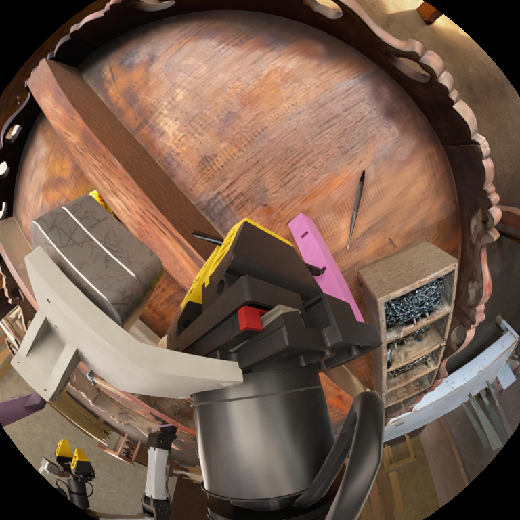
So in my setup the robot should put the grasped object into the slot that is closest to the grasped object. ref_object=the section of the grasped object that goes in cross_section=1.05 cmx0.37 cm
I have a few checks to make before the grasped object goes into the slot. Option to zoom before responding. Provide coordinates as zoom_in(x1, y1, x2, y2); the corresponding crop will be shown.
zoom_in(260, 230, 360, 330)
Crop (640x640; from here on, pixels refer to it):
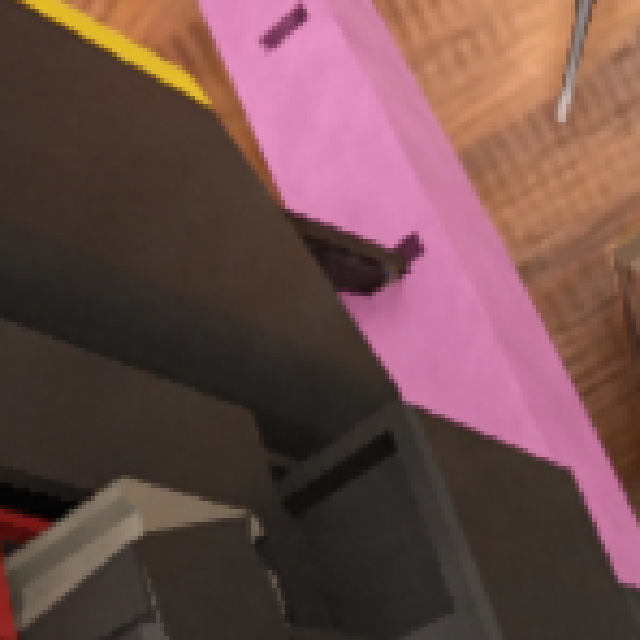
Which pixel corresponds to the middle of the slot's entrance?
(393, 261)
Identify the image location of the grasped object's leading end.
(386, 275)
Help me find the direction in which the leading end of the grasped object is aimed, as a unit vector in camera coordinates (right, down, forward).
[0.74, 0.20, 0.64]
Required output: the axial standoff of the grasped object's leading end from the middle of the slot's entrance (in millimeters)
0.8 mm
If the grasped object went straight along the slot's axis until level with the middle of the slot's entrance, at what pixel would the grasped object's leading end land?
(389, 277)
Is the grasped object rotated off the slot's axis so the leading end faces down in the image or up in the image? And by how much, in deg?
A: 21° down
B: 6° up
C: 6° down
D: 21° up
B
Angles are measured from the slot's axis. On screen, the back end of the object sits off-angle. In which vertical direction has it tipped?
Down
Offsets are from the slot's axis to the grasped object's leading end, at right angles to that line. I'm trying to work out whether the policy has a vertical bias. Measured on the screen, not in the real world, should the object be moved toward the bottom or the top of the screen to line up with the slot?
Top
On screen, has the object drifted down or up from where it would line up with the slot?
Down
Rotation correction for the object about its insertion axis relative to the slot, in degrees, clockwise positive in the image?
-8
